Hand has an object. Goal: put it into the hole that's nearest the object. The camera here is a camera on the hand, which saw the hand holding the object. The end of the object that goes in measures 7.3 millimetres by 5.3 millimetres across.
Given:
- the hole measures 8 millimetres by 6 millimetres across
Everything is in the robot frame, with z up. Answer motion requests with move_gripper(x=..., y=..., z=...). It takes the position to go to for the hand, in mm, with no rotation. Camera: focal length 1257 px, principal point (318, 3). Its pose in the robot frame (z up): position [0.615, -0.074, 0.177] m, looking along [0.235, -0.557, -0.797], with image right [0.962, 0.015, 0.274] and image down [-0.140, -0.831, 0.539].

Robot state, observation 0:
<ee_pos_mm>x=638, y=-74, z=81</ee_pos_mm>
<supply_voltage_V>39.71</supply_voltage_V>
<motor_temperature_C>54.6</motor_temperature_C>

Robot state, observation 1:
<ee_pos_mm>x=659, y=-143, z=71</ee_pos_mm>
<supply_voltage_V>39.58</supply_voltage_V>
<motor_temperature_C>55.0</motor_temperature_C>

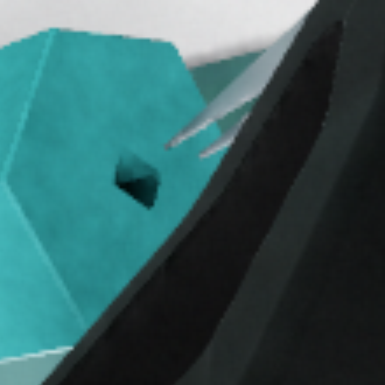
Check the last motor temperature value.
55.0 C
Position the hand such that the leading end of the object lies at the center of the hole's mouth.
move_gripper(x=652, y=-143, z=75)
